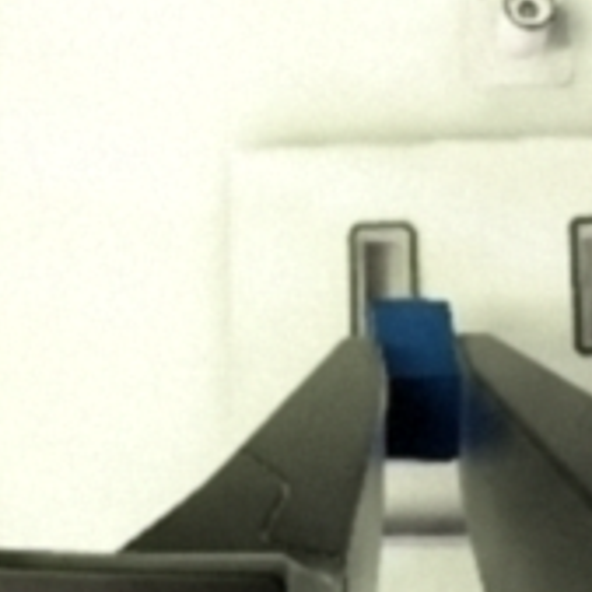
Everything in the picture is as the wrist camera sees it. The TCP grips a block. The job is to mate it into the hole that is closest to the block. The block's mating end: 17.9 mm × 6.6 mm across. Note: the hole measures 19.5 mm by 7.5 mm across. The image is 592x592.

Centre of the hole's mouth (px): (384, 293)
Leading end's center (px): (403, 363)
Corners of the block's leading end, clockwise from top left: (378, 298), (427, 297), (427, 425), (379, 427)
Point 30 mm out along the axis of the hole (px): (378, 277)
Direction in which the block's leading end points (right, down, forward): [0.02, -0.14, 0.99]
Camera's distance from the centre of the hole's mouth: 15.1 cm
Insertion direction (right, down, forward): [0.09, 0.09, 0.99]
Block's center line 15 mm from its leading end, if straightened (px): (403, 364)

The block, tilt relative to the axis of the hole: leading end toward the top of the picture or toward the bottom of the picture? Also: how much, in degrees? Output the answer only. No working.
13° up

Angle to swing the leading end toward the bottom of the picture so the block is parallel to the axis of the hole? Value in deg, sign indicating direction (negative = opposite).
13

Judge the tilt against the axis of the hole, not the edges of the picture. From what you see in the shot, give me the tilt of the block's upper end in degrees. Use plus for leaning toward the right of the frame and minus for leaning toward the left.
4°

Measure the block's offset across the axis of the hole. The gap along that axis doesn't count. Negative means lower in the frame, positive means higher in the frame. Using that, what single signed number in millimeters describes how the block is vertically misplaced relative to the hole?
-11.0 mm

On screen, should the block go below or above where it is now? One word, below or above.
above

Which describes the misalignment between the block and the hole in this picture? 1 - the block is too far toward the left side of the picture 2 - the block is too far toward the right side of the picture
2

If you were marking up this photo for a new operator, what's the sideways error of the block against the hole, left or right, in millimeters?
Right, 3.1 mm
